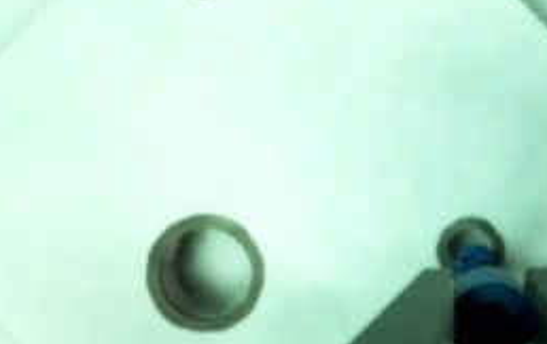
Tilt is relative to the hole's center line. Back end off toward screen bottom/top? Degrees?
Toward screen bottom, 4°
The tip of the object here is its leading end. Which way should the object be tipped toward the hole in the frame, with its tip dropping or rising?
dropping
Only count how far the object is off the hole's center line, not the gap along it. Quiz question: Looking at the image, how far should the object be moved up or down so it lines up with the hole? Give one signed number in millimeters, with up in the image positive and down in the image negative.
+1.7 mm
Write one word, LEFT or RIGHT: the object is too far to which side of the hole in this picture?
RIGHT
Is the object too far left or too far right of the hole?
right
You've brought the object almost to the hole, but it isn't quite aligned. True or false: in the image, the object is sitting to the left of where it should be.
False
